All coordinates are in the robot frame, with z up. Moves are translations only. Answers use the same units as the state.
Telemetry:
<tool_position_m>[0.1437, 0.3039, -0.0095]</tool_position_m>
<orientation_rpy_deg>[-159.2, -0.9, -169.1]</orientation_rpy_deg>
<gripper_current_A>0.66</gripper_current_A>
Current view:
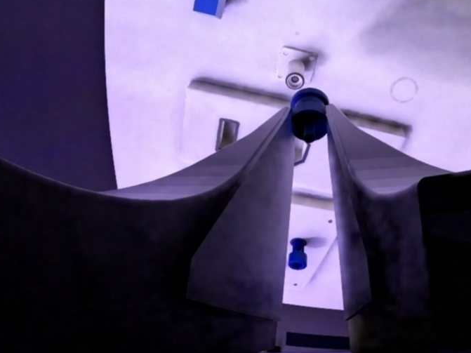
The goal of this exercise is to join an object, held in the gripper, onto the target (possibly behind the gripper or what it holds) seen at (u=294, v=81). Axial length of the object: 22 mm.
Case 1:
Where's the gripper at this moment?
[0.1437, 0.3039, -0.0095]
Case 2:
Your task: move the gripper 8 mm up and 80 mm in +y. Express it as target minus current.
[0.0000, 0.0800, 0.0080]
